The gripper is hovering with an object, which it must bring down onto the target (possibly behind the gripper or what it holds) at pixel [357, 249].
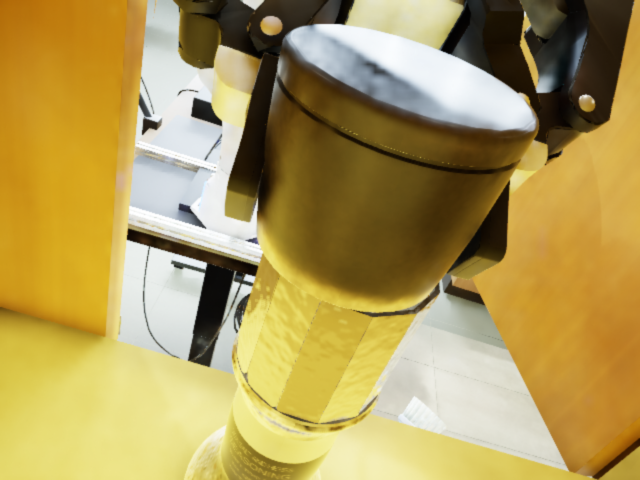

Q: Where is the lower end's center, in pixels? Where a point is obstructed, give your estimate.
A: (347, 246)
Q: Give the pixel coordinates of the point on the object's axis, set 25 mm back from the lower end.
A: (377, 169)
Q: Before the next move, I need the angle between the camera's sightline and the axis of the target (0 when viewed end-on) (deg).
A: 55
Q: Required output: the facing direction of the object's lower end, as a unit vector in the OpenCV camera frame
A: [-0.27, 0.77, 0.58]
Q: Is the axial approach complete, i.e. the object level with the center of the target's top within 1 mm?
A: yes
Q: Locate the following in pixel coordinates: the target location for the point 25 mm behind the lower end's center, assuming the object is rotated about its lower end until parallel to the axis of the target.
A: (379, 170)
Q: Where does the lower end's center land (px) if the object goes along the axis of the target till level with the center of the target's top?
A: (346, 248)
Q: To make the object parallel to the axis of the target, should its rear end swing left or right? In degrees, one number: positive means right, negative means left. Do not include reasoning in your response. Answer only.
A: 1
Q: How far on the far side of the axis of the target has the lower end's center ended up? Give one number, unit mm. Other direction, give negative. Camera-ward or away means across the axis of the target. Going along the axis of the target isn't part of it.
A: -1
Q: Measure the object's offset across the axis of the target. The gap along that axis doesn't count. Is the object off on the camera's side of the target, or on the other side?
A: the camera's side
